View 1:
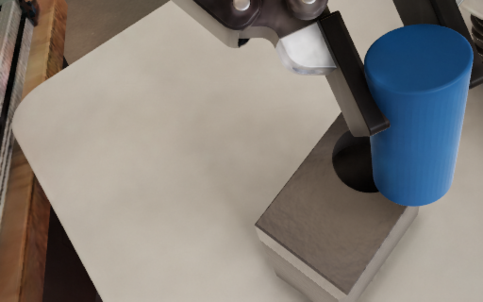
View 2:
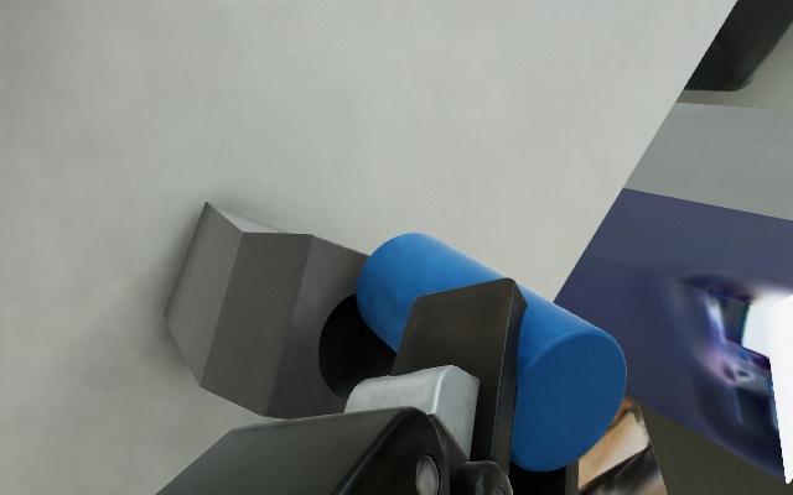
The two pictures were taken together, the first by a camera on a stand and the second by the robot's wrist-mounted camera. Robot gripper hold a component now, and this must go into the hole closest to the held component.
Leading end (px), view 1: [411, 174]
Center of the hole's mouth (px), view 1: [368, 158]
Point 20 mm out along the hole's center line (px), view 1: [377, 139]
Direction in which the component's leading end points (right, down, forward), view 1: [0.28, 0.60, 0.75]
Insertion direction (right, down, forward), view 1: [0.11, 0.37, 0.92]
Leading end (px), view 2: [406, 285]
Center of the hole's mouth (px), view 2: [366, 346]
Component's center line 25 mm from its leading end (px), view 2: [460, 324]
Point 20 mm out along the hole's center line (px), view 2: [418, 359]
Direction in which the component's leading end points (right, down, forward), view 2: [-0.47, -0.30, 0.83]
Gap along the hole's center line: 10 mm
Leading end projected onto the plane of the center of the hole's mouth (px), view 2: [382, 282]
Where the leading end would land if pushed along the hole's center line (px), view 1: [405, 182]
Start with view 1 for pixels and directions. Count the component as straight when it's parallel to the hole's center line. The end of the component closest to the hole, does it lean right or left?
It leans right.
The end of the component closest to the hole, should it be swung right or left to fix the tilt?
It should be swung left.
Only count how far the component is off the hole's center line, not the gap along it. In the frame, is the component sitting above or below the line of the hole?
Below
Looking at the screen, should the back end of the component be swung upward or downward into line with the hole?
downward
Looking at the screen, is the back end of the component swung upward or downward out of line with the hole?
upward
